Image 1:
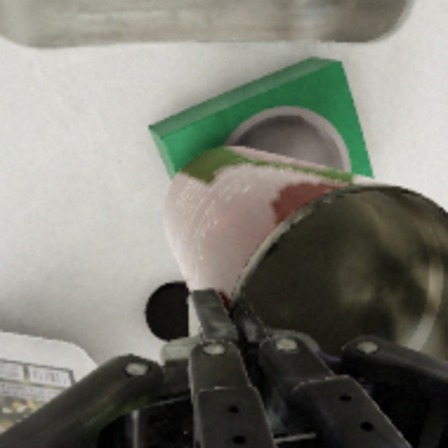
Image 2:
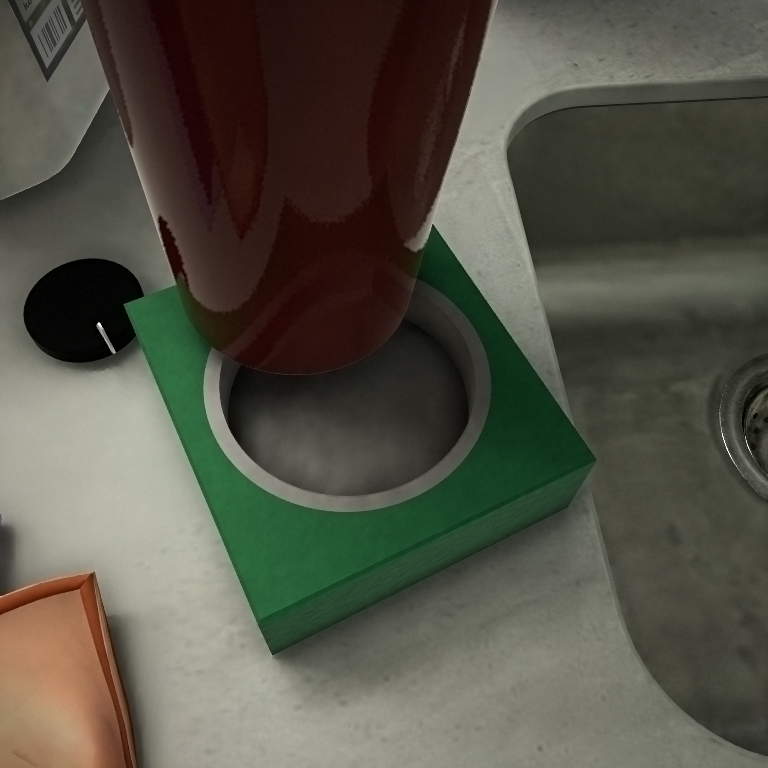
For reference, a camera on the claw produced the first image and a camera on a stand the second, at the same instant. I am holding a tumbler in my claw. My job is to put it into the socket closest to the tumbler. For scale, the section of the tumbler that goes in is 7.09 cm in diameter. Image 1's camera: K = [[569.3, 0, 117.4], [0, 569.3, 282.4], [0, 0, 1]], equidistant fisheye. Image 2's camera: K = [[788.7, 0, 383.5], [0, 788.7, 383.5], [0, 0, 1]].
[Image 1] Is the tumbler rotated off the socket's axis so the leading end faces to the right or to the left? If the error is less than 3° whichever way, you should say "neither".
neither
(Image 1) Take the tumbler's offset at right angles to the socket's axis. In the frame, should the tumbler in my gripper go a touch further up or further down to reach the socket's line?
up
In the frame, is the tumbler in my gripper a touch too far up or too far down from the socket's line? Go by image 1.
down
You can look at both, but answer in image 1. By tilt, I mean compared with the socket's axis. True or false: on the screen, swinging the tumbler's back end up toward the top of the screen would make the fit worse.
True
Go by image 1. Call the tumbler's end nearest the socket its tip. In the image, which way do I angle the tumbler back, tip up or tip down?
Tip up
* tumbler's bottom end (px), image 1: [228, 211]
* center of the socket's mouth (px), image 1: [284, 182]
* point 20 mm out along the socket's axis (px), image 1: [300, 192]
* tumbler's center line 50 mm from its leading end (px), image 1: [261, 239]
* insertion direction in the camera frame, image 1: [-0.13, -0.41, 0.90]
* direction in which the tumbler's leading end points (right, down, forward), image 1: [-0.11, -0.36, 0.93]
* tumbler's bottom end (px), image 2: [296, 280]
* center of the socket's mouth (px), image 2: [348, 376]
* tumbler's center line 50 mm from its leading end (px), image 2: [294, 152]
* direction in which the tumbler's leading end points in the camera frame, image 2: [-0.08, 0.52, 0.85]
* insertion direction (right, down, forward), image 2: [-0.03, 0.50, 0.87]
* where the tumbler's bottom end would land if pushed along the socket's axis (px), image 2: [297, 286]
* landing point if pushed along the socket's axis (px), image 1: [226, 209]
